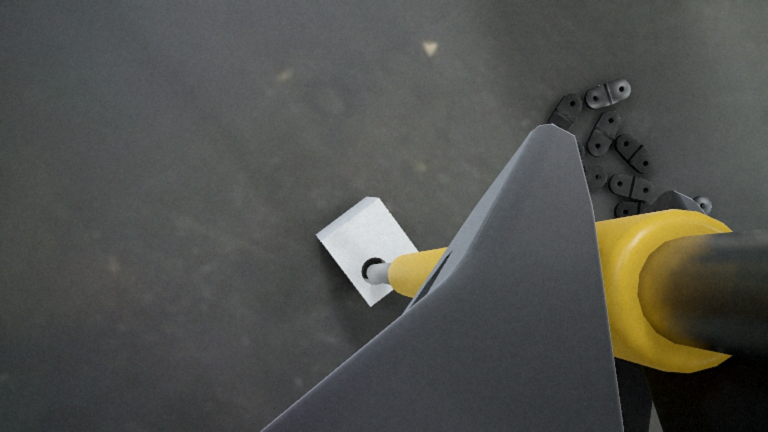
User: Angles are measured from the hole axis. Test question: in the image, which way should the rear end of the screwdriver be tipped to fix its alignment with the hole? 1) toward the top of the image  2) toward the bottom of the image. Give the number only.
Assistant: 2
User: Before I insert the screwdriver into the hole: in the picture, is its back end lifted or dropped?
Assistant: Lifted
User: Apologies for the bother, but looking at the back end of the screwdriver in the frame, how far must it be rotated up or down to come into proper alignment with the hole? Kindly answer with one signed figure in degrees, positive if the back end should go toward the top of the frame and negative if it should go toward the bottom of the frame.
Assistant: -7°
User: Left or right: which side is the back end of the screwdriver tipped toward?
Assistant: Left
